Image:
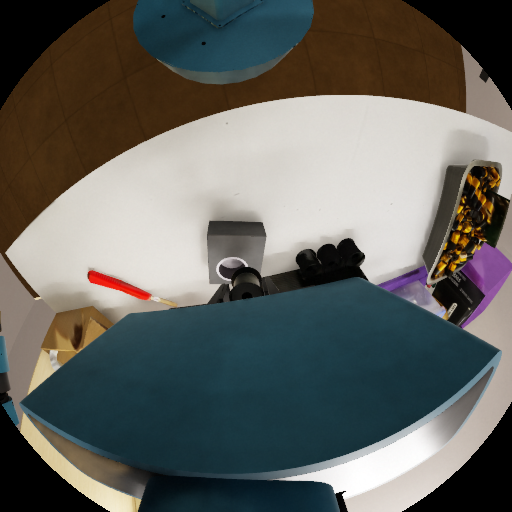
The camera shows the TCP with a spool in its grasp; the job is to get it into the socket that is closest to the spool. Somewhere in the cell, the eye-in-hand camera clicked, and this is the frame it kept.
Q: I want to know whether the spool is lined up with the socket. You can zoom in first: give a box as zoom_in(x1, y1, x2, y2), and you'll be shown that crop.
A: zoom_in(180, 210, 310, 340)
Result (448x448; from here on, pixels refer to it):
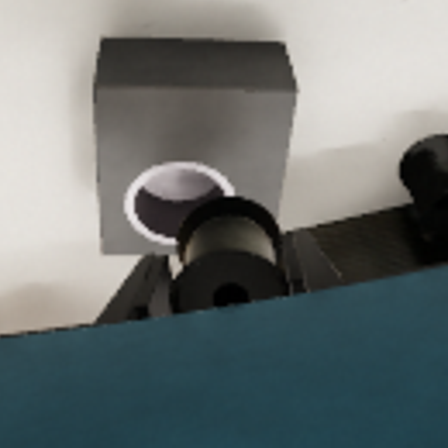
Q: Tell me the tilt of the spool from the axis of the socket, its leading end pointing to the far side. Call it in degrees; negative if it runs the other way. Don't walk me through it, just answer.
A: 19
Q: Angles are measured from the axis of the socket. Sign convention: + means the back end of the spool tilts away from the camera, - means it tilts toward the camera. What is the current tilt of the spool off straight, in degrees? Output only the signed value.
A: -19
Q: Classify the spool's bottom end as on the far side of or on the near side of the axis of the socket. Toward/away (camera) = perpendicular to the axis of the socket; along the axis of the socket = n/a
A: near side
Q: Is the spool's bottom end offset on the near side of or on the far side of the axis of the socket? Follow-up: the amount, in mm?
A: near side, 12 mm
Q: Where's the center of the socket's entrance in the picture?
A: (180, 205)
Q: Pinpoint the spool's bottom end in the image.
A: (229, 244)
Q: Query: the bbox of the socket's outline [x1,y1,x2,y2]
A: [133, 168, 227, 239]
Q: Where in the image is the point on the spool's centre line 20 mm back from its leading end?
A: (230, 278)
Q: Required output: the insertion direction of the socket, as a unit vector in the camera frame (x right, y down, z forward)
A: [-0.11, -0.62, 0.78]
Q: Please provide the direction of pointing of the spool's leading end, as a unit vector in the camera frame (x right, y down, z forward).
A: [-0.05, -0.33, 0.94]
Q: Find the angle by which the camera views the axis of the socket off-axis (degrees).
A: 42 degrees
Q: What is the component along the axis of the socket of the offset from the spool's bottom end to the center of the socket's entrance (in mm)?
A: 32 mm
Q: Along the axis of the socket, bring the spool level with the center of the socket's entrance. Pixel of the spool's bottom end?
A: (221, 176)
